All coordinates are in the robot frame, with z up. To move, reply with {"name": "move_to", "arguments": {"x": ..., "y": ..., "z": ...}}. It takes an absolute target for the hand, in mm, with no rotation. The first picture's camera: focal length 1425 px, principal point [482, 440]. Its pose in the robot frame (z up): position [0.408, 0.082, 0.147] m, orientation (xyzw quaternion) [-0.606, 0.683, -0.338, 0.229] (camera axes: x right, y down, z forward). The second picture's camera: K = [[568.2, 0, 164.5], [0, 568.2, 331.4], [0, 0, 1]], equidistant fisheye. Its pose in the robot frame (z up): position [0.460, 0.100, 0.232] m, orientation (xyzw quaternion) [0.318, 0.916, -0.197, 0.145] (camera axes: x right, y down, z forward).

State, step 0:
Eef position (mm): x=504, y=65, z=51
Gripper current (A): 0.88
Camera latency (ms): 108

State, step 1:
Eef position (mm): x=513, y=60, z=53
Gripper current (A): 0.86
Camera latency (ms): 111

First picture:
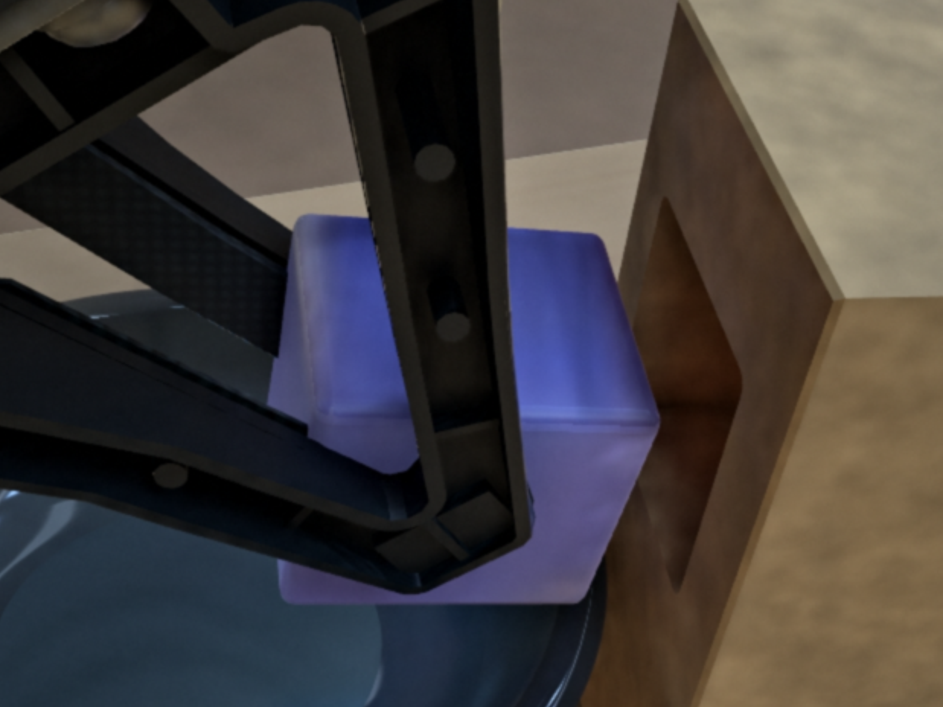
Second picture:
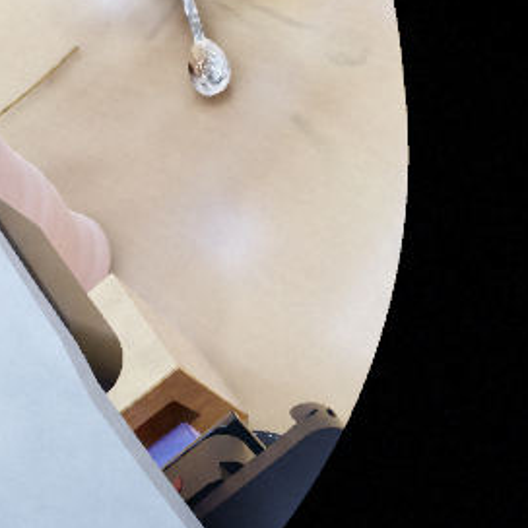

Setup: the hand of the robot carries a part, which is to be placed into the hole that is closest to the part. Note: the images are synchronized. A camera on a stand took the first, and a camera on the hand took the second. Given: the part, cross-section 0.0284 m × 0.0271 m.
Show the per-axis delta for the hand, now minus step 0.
x=9, y=-5, z=2
